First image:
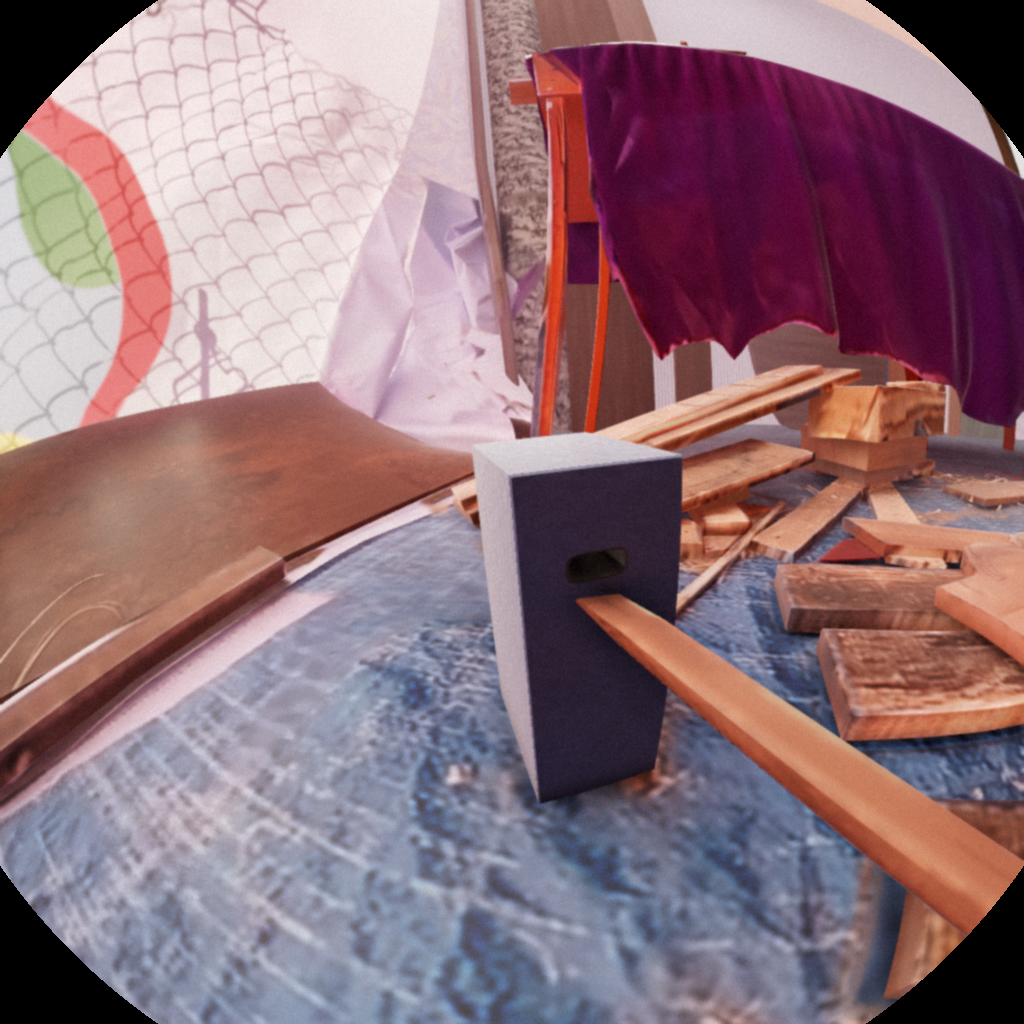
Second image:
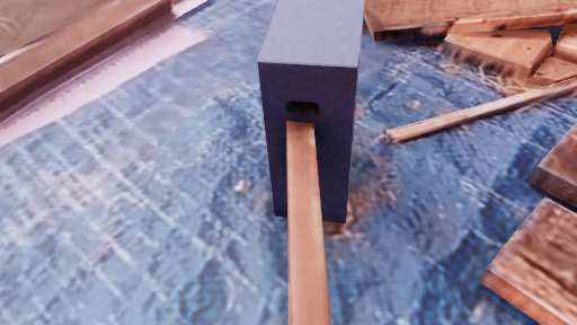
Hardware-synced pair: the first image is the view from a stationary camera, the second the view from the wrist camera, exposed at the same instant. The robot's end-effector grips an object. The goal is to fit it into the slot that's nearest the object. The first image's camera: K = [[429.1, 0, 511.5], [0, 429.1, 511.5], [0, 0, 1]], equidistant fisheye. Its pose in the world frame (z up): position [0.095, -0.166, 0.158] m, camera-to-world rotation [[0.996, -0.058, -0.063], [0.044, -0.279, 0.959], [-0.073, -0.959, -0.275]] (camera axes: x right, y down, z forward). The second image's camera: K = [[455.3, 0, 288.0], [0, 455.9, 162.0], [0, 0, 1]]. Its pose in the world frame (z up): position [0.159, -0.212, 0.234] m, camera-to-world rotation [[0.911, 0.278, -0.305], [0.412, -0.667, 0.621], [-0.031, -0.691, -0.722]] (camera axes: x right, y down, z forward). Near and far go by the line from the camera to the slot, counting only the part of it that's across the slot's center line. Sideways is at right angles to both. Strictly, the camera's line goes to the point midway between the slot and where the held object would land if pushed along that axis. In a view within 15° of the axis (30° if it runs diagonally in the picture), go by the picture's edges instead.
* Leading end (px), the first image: [598, 597]
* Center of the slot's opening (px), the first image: [597, 565]
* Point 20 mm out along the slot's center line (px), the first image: [648, 612]
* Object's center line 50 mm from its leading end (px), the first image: [810, 766]
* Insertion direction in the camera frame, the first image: [-0.22, -0.25, 0.94]
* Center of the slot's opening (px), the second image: [302, 107]
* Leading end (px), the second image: [299, 122]
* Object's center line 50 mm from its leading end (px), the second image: [303, 236]
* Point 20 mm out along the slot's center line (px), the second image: [294, 144]
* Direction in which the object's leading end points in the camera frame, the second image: [-0.01, -0.76, 0.65]
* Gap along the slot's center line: 2 mm
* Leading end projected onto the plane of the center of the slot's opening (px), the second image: [300, 119]
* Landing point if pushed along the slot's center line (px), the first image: [594, 593]
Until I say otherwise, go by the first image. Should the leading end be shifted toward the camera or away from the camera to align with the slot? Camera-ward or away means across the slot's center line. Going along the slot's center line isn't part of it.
Toward
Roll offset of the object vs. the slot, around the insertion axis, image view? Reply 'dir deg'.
cw 12
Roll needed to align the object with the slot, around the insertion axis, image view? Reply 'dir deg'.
ccw 12
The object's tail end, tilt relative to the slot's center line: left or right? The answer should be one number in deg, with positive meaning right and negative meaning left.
6
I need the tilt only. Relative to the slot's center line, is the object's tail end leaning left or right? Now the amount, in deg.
Right, 6°
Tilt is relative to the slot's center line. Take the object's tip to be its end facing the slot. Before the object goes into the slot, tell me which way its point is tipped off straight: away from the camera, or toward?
Toward
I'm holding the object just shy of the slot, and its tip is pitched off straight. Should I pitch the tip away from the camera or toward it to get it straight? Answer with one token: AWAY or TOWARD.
AWAY
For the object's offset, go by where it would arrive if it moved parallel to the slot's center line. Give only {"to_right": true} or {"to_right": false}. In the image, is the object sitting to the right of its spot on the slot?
{"to_right": false}
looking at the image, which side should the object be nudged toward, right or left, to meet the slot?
right
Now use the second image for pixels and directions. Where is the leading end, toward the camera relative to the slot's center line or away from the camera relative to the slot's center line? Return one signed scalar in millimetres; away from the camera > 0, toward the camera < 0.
6
